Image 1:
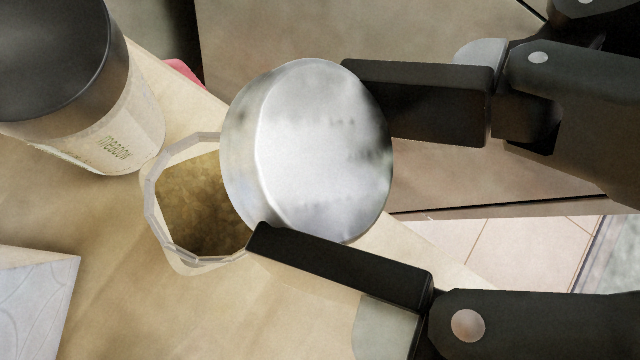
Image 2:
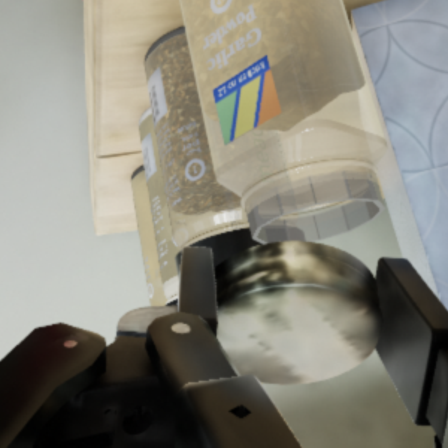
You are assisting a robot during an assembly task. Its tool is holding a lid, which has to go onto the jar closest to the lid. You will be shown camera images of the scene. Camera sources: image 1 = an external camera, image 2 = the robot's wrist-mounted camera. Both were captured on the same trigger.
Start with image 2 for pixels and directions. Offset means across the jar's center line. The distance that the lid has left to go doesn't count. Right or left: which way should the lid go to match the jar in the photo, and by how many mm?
Right, 12.3 mm
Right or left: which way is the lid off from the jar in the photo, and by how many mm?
Left, 12.3 mm
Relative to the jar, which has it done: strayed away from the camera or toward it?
toward
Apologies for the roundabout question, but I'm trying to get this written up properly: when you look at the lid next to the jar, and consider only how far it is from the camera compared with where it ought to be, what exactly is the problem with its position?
It's too close to the camera
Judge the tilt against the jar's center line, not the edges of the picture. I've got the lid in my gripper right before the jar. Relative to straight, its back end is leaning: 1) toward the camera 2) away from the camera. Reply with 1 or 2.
1
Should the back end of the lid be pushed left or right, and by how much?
Right, 4.9°
